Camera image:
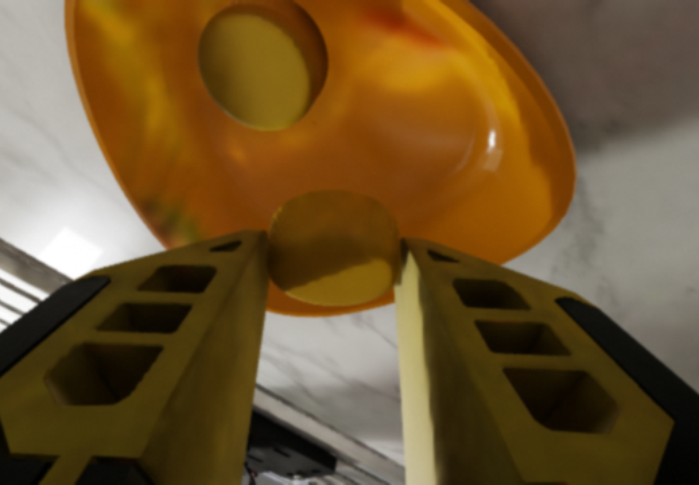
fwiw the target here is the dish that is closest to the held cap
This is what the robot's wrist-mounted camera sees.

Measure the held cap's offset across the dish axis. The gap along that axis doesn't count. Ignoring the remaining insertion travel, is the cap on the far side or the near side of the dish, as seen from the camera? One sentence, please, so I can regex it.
It is on the far side.
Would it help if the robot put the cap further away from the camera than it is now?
No
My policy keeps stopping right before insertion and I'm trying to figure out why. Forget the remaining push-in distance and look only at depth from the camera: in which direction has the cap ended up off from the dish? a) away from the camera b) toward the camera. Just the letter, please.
a
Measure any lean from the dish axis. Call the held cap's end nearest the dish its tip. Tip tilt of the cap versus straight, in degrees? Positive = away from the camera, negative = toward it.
-5.5°
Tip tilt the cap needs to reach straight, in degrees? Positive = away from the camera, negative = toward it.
+5.5°
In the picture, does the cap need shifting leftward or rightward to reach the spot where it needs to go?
It needs shifting leftward.
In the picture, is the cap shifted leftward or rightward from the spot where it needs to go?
It's shifted rightward.
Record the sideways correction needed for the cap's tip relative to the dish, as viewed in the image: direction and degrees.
Right, 12.2°
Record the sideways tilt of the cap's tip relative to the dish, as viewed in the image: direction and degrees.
Left, 12.2°
